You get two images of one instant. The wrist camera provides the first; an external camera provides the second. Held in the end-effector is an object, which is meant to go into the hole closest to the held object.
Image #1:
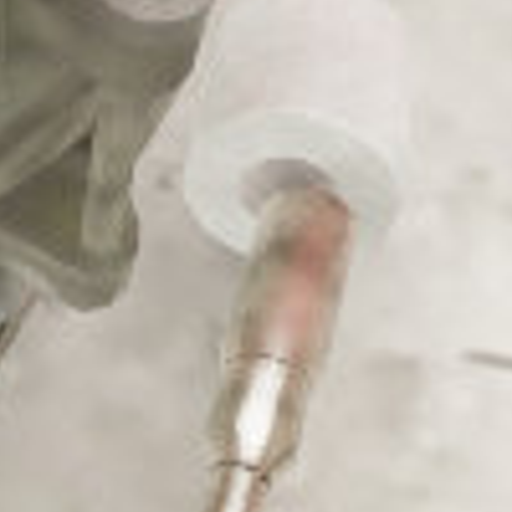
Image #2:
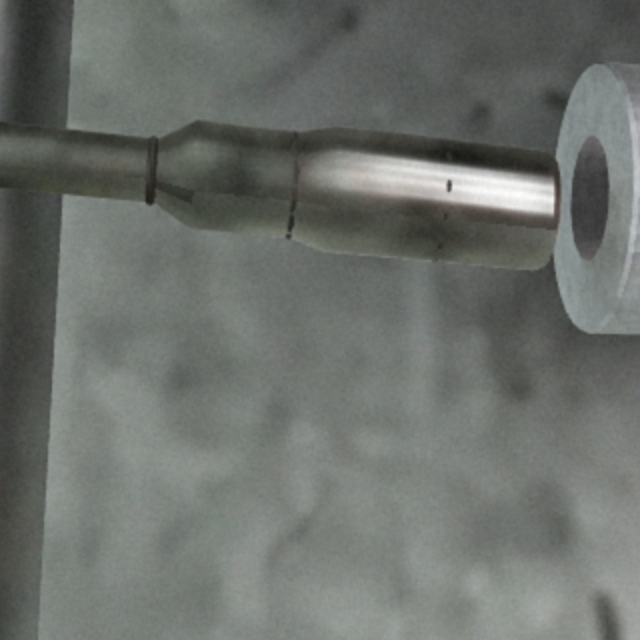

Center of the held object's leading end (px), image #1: (310,219)
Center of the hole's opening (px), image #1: (287,194)
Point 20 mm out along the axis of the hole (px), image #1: (268,292)
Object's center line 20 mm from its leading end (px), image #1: (282,323)
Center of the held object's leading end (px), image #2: (547,211)
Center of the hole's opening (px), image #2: (589,198)
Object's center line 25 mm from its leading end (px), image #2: (338,189)
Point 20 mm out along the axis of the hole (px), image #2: (432,189)
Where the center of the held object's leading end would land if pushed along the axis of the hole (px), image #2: (599,214)
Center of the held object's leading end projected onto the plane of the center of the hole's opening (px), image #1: (315,187)
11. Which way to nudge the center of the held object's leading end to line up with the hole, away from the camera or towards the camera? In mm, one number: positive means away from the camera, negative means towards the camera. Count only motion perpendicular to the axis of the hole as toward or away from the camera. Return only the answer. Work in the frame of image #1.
2.5
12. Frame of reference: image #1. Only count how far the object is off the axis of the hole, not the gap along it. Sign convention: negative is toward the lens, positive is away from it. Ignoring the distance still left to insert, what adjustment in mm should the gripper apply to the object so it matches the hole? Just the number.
2.5
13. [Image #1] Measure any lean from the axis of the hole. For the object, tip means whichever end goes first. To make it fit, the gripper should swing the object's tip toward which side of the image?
Left
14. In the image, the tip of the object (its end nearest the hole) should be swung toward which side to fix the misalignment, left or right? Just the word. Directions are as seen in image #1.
left
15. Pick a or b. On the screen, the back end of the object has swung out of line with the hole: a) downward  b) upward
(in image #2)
b
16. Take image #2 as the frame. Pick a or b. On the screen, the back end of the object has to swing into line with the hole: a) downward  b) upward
a
